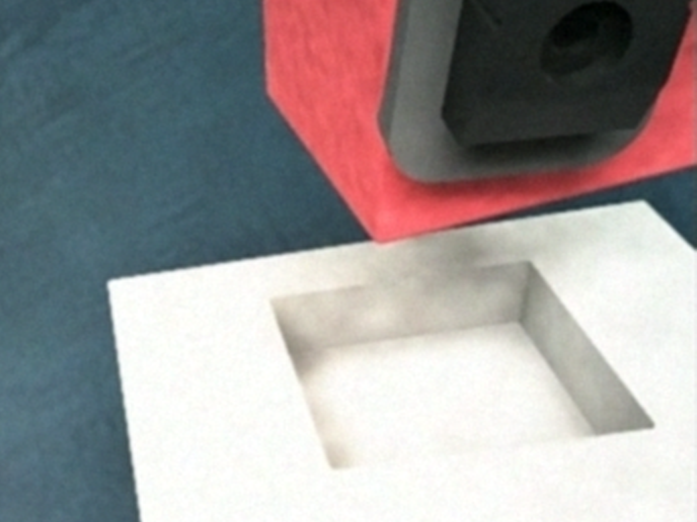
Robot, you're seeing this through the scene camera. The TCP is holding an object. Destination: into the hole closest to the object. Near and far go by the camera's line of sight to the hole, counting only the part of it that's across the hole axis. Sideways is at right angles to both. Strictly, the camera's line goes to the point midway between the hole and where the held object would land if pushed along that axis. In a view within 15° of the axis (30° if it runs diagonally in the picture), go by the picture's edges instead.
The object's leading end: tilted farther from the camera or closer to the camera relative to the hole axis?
Farther
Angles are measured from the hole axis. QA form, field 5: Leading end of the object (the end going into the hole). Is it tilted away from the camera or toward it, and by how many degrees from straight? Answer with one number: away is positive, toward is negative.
4°
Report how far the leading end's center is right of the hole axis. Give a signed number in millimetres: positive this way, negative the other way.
0
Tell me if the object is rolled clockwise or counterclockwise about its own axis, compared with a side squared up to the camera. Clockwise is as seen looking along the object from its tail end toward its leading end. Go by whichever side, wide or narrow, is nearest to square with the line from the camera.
Counterclockwise
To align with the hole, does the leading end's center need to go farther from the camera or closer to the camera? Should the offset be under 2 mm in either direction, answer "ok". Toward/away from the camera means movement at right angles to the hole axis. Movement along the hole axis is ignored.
ok
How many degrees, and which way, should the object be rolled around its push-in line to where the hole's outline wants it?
7° clockwise.
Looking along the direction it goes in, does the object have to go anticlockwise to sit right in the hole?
No
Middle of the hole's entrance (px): [439, 355]
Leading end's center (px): [469, 123]
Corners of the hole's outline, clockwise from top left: [268, 298], [529, 259], [658, 427], [330, 471]
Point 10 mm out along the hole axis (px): [447, 291]
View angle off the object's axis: 61 degrees
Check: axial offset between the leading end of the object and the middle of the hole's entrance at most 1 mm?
No
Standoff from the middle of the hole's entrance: 32 mm
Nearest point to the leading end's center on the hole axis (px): [468, 122]
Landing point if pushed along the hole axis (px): [440, 356]
